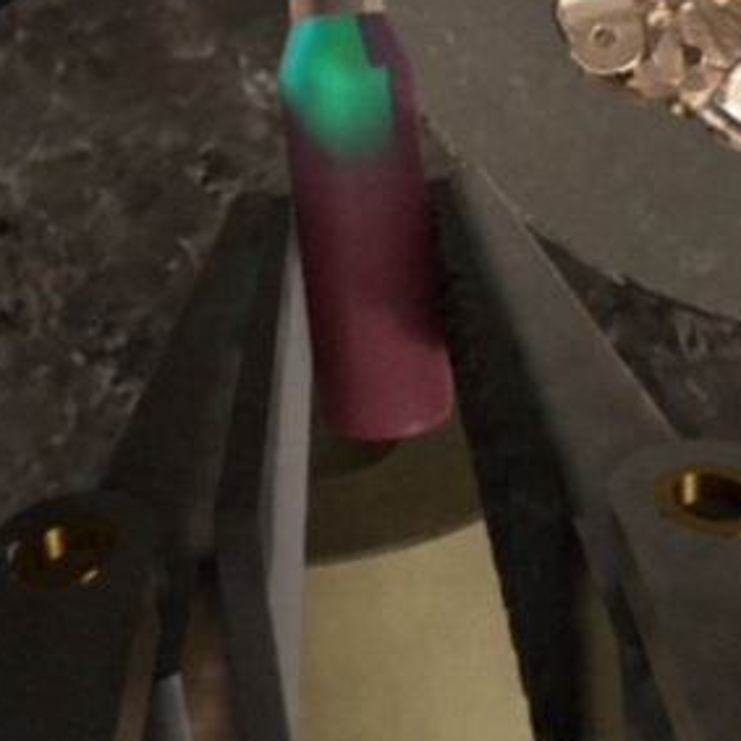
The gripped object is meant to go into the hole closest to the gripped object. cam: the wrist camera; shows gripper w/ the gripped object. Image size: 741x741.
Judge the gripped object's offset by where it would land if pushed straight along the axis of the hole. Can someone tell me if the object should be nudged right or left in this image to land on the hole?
It should be nudged left.

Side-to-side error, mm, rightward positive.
8 mm

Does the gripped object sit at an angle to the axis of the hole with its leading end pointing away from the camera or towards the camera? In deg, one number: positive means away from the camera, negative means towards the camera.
-0.4

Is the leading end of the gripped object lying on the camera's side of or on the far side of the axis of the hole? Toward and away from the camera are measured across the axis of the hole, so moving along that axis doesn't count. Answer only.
Camera's side

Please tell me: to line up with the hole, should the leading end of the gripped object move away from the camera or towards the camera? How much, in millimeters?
Away, 23 mm

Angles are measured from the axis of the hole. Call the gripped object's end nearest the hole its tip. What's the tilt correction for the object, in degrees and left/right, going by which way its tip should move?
3.2° right

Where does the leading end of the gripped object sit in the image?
(385, 415)

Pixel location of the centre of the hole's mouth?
(334, 449)

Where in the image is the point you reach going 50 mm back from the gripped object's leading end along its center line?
(339, 25)

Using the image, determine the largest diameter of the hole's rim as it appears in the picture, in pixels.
131 px

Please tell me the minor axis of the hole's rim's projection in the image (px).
50 px

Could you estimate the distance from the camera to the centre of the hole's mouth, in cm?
16.0 cm

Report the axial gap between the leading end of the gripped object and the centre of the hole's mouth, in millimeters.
12 mm

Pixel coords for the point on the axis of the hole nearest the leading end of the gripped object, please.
(320, 370)

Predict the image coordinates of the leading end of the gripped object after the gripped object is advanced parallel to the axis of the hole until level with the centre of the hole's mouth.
(401, 508)

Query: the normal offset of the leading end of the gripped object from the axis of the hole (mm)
25 mm
